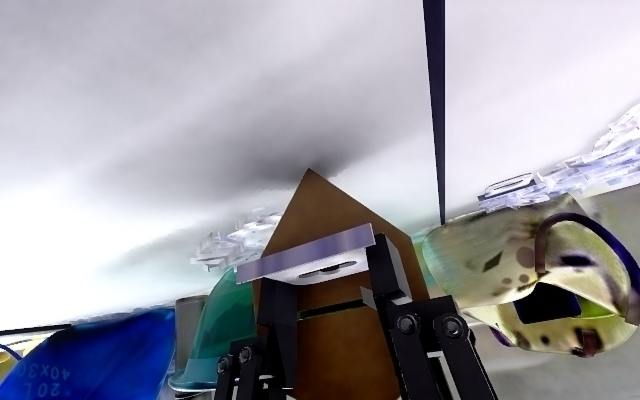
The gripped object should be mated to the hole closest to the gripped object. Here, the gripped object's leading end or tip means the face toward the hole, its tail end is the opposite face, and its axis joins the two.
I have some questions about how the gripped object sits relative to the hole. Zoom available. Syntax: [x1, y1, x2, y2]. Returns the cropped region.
[260, 180, 450, 370]
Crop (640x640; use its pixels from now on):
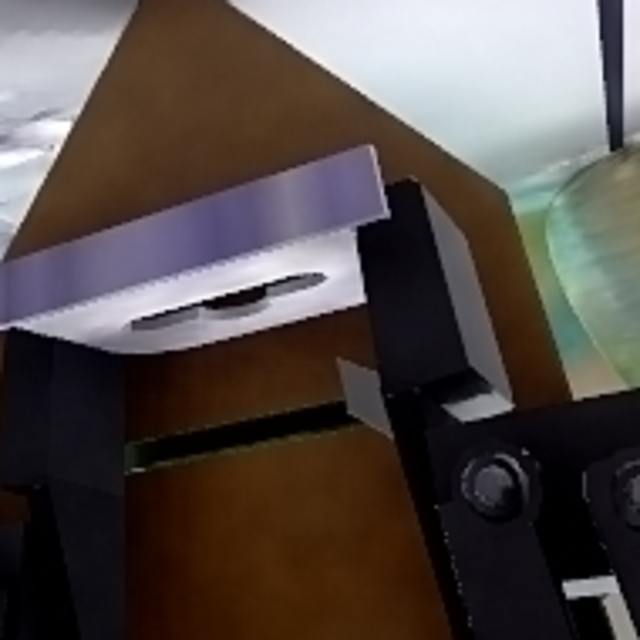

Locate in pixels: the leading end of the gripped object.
[273, 320]

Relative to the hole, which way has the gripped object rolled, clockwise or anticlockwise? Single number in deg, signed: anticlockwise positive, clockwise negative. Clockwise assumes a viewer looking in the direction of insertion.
-1

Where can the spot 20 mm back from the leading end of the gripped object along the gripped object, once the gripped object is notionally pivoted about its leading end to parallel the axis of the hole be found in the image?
[239, 310]

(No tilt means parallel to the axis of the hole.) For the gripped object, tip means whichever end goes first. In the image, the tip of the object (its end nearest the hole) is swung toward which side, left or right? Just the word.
right

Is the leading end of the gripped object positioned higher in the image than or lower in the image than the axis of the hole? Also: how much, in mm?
Higher, 14.0 mm

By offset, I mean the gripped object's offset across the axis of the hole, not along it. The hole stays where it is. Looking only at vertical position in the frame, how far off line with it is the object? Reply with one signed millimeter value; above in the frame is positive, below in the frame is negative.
+14.0 mm

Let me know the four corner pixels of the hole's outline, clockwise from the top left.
[113, 447], [404, 387], [411, 415], [117, 474]

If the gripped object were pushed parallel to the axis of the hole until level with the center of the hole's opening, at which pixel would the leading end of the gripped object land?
[295, 327]

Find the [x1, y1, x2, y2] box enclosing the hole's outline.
[113, 387, 411, 474]

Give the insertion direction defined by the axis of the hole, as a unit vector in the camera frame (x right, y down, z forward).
[0.25, 0.31, 0.92]

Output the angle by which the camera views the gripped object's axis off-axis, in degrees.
28°

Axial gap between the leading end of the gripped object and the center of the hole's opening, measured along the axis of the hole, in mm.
Can't tell exactly from nearly end-on: about 11 to 26 mm. A look from the side would help.

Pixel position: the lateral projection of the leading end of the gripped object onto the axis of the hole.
[229, 441]

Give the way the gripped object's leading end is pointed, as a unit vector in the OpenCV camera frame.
[0.49, 0.40, 0.77]

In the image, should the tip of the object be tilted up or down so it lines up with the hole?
up

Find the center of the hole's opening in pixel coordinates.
[257, 432]
